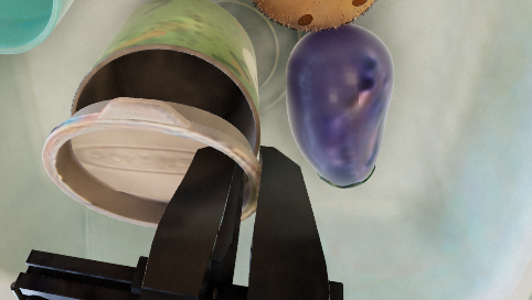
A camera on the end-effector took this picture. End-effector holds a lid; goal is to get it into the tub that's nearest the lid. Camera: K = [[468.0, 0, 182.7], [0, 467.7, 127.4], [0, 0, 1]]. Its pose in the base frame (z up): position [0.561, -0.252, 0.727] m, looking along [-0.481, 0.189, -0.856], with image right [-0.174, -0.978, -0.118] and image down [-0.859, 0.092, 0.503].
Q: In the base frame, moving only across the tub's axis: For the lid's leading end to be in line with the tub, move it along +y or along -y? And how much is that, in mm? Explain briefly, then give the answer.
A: Move right ≈ -0.2 mm, along [-0.43, -0.90, 0.00]
Move to the far side ≈ 1.3 mm, along [-0.90, 0.43, 0.00]
y: -0.2 × -0.9 + 1.3 × 0.43 = 0.7 mm
=> 0.7 mm +y

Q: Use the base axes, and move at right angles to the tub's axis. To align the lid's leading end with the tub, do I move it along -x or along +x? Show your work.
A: Move right ≈ -0.2 mm, along [-0.43, -0.90, 0.00]
Move to the far side ≈ 1.3 mm, along [-0.90, 0.43, 0.00]
x: -0.2 × -0.43 + 1.3 × -0.9 = -1.1 mm
=> -x

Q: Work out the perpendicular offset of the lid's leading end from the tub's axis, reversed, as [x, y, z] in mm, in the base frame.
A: [-1.1, 0.7, 0.0]

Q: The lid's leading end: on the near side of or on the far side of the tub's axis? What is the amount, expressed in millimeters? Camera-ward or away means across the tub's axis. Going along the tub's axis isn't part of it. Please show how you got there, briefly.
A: Leading end at (158, 155), tub at (163, 135)
Gap along the axis ≈ 13.6 mm
Pushed straight in, it lands at (165, 132)
Its miss has a component of 3.3 px to the near side
Scale that way ≈ 2.6 px/mm
Offset = 3.3 / 2.6 = 1.3 mm
=> 1.3 mm to the near side

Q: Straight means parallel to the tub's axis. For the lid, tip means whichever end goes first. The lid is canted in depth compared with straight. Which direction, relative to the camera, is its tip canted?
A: Toward the camera

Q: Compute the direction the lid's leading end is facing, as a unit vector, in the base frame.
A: [0.39, -0.11, -0.91]

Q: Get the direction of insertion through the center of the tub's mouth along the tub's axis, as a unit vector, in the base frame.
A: [0.00, 0.00, -1.00]

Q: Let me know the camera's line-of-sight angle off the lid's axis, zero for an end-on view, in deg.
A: 59

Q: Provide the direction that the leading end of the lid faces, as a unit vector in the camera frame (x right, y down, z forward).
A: [0.15, -0.81, 0.57]

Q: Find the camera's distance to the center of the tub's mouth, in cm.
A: 15.3 cm
